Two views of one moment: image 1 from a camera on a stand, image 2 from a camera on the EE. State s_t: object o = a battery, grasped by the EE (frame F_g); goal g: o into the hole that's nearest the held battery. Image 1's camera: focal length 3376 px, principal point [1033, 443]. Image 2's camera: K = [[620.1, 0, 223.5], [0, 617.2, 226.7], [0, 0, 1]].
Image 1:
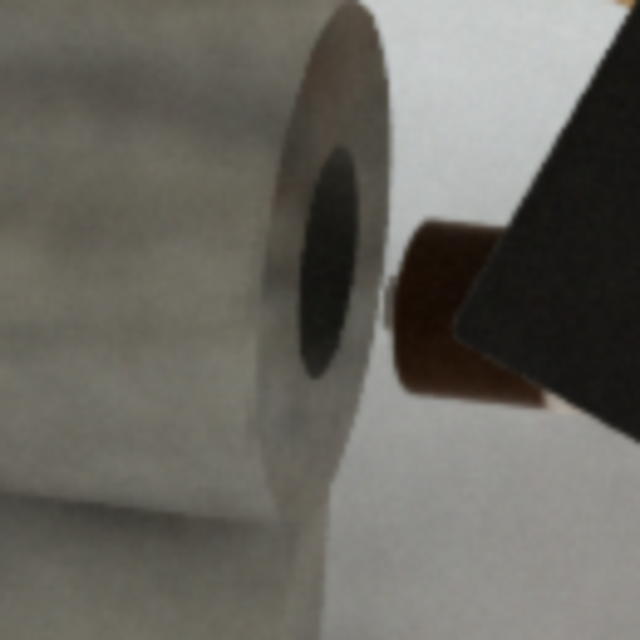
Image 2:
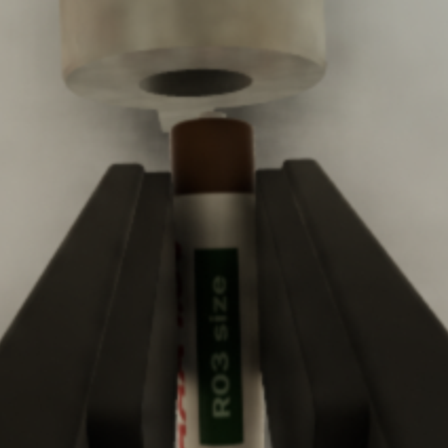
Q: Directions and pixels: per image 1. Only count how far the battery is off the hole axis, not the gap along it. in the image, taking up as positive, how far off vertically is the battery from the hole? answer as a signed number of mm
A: -1.9 mm
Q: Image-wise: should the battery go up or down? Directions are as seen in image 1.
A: Up
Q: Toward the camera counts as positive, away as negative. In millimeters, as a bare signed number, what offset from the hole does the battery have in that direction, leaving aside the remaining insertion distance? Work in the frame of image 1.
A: -2.7
